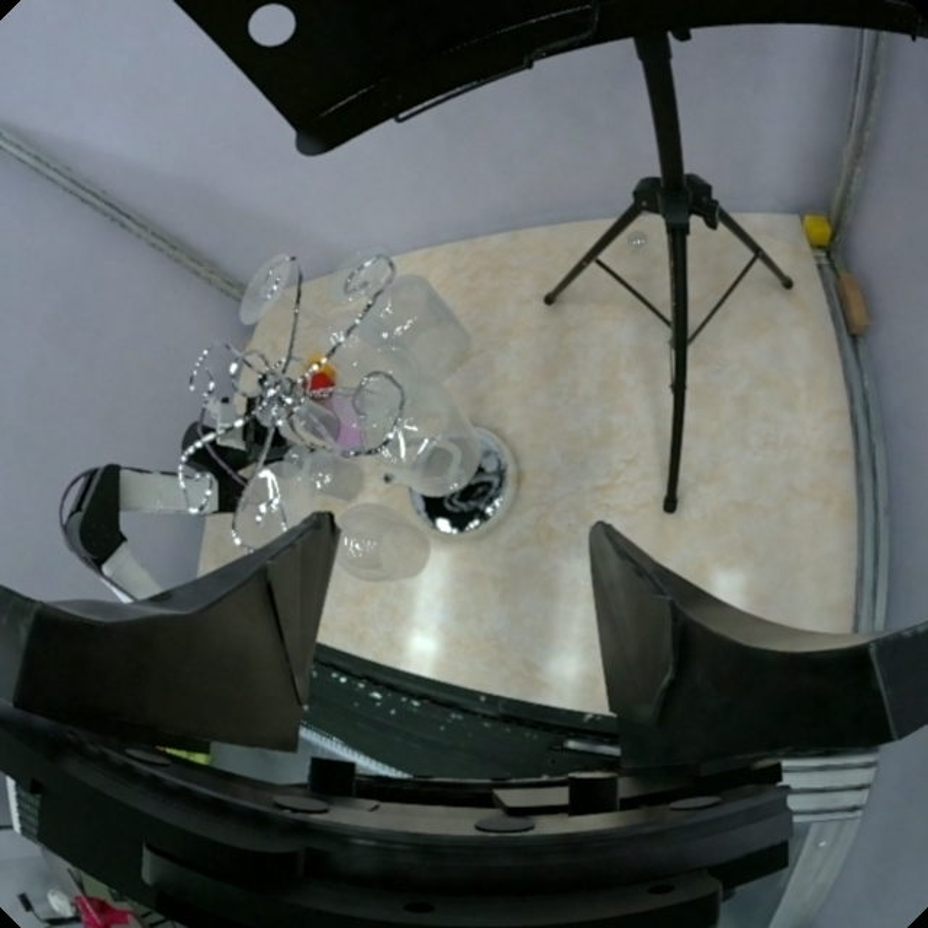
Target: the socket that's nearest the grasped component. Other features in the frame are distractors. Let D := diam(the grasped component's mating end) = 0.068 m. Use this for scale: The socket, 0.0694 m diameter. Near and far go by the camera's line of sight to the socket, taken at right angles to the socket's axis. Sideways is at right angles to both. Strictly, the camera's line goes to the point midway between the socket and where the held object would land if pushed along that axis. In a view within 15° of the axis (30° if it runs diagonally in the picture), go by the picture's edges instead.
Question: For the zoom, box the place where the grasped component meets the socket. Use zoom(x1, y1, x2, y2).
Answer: zoom(230, 350, 380, 500)
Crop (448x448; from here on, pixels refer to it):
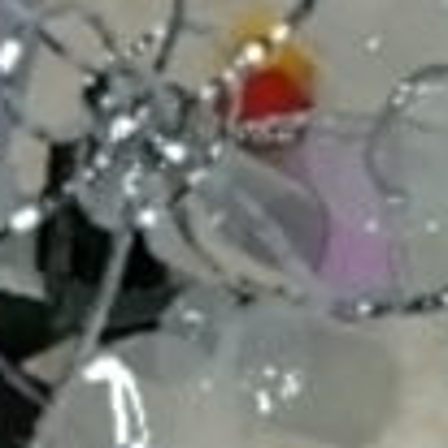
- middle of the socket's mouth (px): (281, 246)
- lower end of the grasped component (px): (278, 245)
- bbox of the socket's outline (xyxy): [235, 186, 329, 306]
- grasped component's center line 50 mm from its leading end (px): (214, 211)
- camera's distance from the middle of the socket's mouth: 73.3 cm
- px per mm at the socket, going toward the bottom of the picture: 1.8
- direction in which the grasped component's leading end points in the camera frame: [0.44, 0.30, 0.85]
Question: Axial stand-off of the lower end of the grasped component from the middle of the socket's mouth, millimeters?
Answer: Hard to tell from this far: probably 0 to 48 mm. A closer look would settle it.
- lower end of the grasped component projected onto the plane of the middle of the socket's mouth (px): (281, 246)
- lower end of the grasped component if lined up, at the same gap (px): (278, 244)
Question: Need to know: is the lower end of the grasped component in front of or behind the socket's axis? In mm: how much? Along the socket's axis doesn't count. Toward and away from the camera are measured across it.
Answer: Unclear from this view: somewhere between 8.0 mm in front and 8.0 mm behind. I'd look again from closer, or from another side.
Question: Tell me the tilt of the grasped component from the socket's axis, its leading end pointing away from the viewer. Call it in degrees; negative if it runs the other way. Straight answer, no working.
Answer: -3
